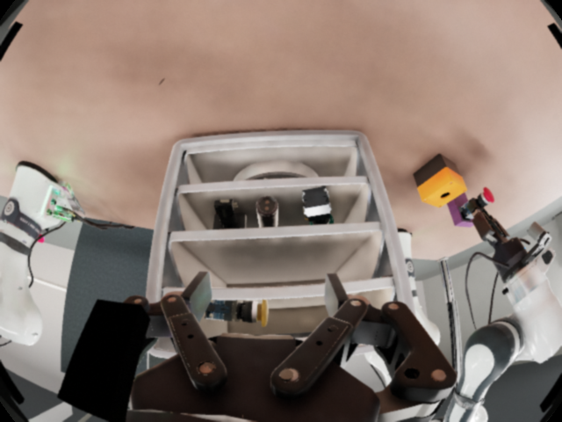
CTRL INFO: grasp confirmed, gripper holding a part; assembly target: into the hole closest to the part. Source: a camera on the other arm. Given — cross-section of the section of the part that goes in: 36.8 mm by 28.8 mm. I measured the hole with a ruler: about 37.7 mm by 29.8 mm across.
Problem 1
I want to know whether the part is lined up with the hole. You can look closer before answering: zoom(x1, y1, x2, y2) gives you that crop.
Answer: zoom(420, 160, 520, 260)
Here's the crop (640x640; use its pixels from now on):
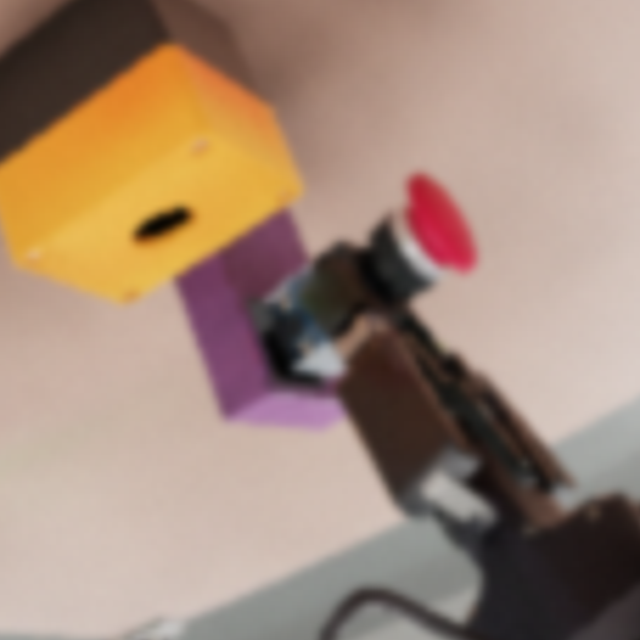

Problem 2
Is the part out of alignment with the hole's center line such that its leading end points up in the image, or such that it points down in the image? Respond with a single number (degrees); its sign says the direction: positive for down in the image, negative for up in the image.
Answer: 5

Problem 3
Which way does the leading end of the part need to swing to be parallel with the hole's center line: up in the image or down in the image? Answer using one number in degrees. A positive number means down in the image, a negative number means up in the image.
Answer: -5

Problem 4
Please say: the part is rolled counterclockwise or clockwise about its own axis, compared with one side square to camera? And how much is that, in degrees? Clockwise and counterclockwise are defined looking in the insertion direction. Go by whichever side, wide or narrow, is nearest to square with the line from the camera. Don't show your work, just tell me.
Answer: clockwise, 21°

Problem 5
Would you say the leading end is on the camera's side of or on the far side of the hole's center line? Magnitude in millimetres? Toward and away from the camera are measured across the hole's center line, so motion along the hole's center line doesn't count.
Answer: Can't tell exactly from this view: probably between 2.0 mm to the far side and 24.0 mm to the far side. I'd look again from closer, or from another side.

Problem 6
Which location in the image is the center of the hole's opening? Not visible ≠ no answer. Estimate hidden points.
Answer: (286, 343)

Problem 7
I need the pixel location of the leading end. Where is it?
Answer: (295, 342)

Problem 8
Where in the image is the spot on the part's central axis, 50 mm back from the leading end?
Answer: (393, 264)

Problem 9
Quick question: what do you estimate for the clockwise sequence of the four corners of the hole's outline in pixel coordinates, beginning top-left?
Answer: (248, 301), (296, 311), (322, 384), (276, 377)

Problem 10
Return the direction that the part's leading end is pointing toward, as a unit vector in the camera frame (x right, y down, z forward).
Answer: [-0.25, 0.53, 0.81]

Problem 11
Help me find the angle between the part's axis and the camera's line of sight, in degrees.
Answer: 67°

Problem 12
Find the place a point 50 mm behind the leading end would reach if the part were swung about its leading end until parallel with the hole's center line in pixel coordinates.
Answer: (399, 275)

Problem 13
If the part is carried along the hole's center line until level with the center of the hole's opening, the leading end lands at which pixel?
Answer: (292, 344)
